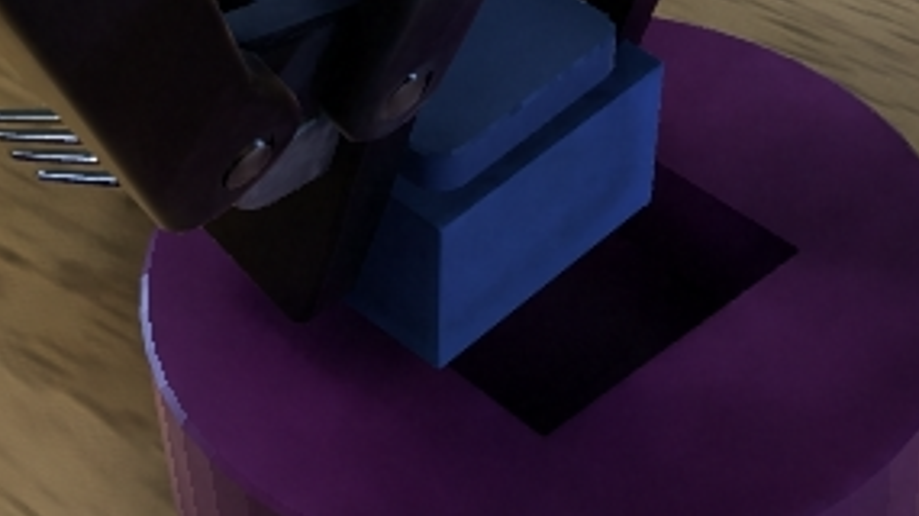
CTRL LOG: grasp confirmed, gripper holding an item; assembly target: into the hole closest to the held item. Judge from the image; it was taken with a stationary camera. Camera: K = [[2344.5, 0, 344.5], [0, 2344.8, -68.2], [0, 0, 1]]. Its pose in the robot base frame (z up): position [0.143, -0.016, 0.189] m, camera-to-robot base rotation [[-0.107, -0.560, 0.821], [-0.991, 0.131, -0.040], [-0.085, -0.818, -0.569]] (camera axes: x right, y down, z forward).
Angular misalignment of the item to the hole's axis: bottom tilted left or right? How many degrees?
4° left
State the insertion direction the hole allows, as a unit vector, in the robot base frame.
[0.00, 0.00, -1.00]
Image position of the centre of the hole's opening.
[547, 251]
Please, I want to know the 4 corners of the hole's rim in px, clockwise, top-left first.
[299, 253], [548, 94], [801, 250], [545, 439]
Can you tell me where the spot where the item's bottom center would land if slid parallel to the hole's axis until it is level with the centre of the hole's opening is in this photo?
[434, 234]
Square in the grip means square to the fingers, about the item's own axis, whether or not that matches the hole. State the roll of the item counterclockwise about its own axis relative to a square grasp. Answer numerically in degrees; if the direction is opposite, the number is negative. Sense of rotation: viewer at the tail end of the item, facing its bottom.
2
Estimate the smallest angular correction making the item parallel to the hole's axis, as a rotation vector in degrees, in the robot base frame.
[-4, 4, 0]
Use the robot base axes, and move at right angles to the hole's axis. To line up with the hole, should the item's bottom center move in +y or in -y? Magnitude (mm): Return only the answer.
11.0 mm -y
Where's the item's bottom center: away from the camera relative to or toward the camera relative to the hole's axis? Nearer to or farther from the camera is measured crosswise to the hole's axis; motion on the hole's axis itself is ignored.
Away
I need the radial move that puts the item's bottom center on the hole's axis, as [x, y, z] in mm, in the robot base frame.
[-4.9, -11.0, 0.0]
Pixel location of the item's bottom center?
[431, 202]
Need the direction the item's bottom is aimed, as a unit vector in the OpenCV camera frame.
[0.02, 0.78, 0.63]
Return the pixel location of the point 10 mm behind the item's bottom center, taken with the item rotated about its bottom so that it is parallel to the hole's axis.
[424, 127]
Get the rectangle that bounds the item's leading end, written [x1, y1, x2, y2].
[210, 55, 652, 373]
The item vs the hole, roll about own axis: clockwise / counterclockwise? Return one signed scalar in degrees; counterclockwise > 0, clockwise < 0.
5
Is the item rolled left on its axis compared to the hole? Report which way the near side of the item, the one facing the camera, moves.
No
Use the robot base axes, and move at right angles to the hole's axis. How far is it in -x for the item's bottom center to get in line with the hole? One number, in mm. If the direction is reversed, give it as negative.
4.9
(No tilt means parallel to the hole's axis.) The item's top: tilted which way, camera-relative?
Toward the camera.
